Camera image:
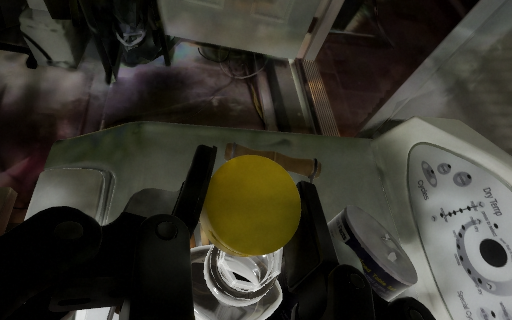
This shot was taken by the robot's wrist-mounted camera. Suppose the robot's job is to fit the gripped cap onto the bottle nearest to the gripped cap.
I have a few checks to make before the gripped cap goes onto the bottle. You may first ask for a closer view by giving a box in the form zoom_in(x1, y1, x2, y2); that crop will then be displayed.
zoom_in(130, 100, 350, 320)
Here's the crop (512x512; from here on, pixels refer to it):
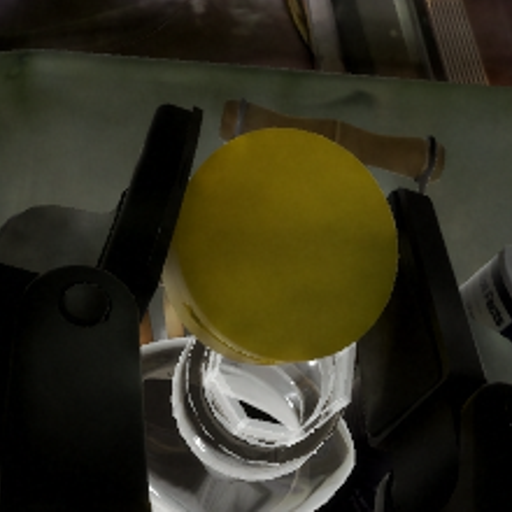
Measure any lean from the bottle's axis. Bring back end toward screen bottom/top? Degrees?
Toward screen top, 11°
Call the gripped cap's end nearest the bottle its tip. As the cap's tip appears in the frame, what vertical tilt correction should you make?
Tip tilted down
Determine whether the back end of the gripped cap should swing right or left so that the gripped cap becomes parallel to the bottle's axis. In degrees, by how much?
Left, 6°
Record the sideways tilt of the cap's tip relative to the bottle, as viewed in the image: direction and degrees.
Left, 6°
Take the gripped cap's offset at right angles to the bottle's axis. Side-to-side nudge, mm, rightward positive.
9.5 mm
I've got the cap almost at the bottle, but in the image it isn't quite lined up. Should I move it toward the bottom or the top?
bottom
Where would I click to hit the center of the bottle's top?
(286, 356)
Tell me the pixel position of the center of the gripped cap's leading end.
(263, 255)
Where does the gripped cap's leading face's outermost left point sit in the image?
(159, 244)
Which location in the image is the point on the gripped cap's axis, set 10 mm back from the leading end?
(282, 244)
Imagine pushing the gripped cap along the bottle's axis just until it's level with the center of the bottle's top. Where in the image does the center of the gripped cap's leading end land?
(239, 299)
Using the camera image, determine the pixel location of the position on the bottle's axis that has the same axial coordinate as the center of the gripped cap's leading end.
(320, 321)
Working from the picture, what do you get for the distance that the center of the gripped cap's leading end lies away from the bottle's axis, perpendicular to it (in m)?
0.0140 m
